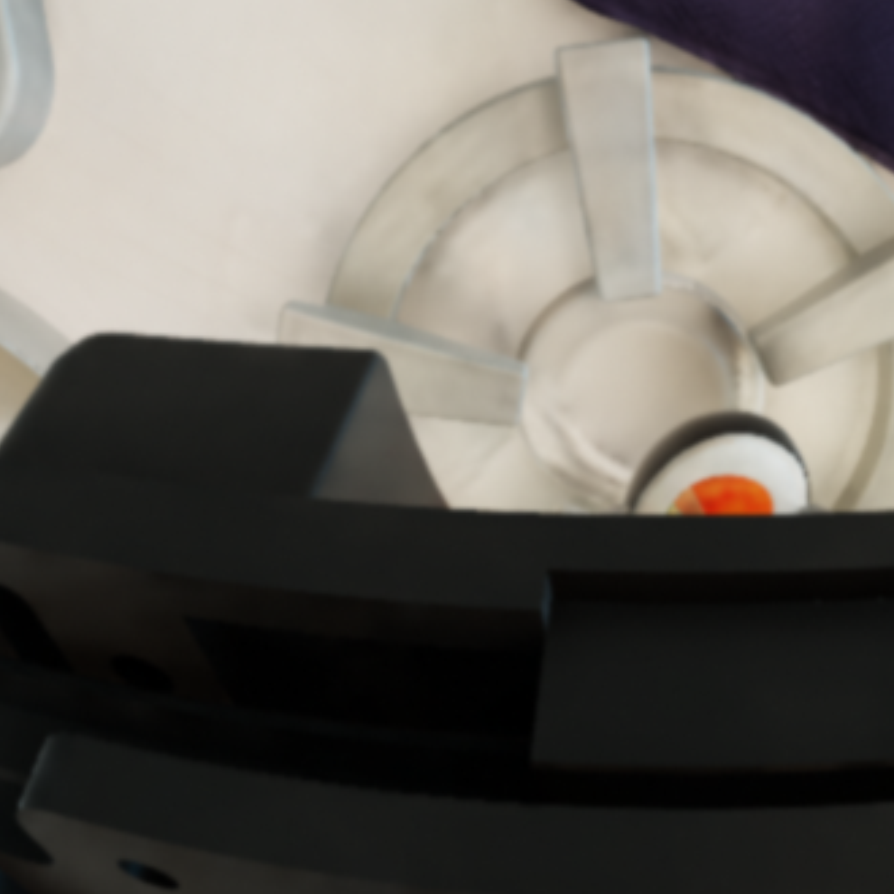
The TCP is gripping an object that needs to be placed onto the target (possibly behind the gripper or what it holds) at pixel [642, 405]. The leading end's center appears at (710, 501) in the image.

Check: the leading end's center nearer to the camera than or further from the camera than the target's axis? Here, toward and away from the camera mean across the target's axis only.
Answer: Further
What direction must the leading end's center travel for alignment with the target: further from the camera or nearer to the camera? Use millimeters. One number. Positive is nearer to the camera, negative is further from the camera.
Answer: 11.3
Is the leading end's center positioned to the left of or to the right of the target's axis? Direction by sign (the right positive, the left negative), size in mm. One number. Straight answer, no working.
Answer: 6.1
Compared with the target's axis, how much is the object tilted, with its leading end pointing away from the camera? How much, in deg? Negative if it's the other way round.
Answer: 10
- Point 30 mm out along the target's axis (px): (657, 456)
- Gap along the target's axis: 29.1 mm
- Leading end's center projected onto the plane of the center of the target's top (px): (689, 446)
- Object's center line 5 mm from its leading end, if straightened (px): (715, 512)
